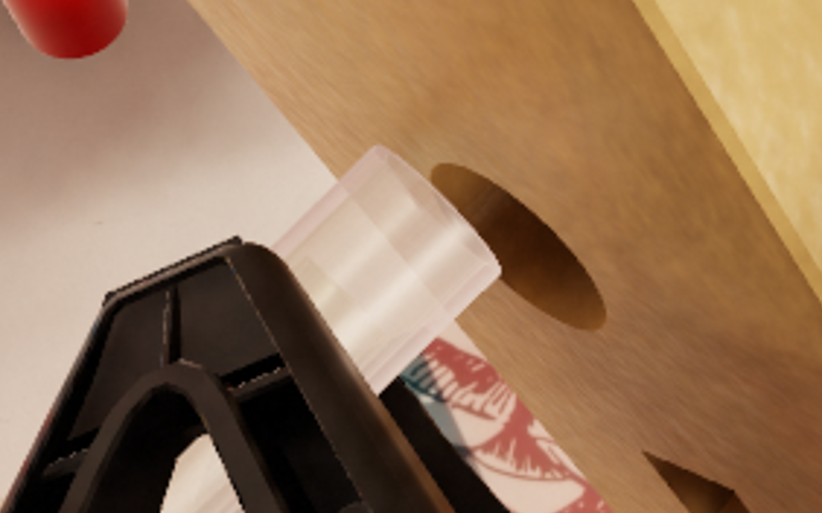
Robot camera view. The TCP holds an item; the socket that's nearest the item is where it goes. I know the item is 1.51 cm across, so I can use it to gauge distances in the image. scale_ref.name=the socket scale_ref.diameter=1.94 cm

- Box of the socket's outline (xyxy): [430, 162, 606, 330]
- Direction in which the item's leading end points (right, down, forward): [0.70, -0.70, 0.10]
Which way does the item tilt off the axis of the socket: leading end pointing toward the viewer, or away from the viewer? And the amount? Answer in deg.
9 deg toward
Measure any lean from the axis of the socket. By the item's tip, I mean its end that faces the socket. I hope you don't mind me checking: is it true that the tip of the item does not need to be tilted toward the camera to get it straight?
Yes
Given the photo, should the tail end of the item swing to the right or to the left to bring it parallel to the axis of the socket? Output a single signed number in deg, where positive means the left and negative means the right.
-1
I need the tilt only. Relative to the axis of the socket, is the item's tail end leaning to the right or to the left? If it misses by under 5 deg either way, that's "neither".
neither
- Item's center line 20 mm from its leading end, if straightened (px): (270, 380)
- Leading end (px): (438, 209)
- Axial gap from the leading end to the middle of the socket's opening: 1.7 mm
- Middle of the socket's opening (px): (515, 249)
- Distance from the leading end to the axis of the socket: 7.2 mm
